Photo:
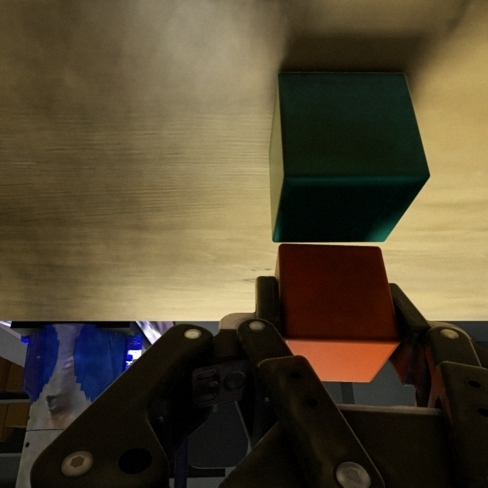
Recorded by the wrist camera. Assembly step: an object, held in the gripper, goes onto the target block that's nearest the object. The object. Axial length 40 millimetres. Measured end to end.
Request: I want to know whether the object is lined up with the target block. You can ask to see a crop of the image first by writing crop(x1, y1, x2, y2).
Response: crop(188, 110, 488, 410)
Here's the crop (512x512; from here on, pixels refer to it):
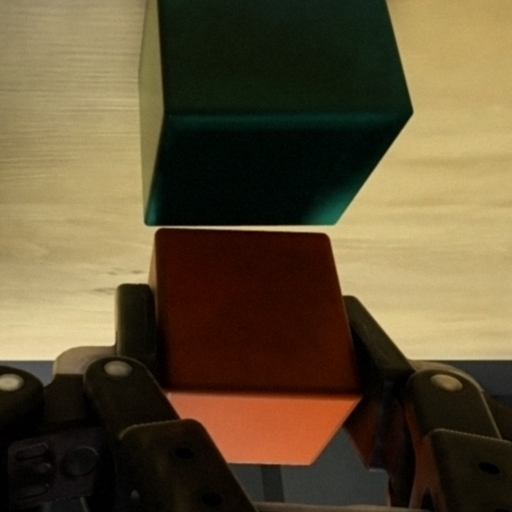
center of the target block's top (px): [262, 178]
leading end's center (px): [228, 274]
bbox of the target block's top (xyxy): [143, 113, 418, 228]
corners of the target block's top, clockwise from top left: [163, 113], [418, 113], [336, 227], [143, 228]
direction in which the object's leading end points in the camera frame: [0.02, -0.80, 0.60]
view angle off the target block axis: 61 degrees
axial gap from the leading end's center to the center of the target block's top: 15.1 mm
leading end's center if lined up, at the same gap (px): [270, 238]
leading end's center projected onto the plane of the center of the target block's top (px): [222, 219]

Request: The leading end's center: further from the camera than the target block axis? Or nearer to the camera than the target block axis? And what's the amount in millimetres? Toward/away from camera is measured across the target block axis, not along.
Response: 18.3 mm further

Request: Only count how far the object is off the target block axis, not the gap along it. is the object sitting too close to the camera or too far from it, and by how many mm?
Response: too far from the camera, 18.3 mm

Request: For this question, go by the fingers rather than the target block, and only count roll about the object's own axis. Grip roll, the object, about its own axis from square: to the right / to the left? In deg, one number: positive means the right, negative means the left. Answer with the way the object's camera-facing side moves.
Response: 0

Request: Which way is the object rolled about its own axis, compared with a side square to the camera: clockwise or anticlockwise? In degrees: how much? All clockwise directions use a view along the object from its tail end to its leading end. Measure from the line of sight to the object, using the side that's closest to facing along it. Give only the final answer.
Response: 13 degrees clockwise

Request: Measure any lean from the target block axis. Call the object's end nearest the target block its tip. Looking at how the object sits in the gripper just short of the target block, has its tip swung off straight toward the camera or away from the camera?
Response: Its tip has swung 11° away from the camera.

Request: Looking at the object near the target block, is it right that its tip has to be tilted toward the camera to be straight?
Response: Yes
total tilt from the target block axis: 11 degrees
